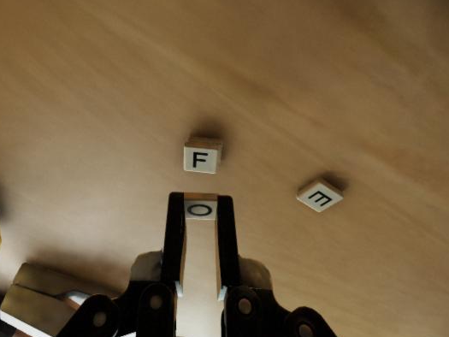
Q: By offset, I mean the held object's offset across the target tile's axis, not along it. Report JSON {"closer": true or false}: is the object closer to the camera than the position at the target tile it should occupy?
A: {"closer": false}
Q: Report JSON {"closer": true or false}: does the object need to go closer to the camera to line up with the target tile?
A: {"closer": true}
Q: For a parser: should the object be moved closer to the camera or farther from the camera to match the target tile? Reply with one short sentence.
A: It should be moved closer to the camera.
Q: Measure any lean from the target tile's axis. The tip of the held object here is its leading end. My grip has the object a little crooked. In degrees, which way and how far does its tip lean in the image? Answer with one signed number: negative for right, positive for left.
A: 6°
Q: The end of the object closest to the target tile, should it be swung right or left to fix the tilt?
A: It should be swung right.
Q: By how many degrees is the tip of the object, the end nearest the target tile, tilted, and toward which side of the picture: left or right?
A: 6° to the left
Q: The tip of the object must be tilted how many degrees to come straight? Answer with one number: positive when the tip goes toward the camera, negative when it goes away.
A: -9°
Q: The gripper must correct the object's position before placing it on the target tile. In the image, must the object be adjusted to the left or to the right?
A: To the left
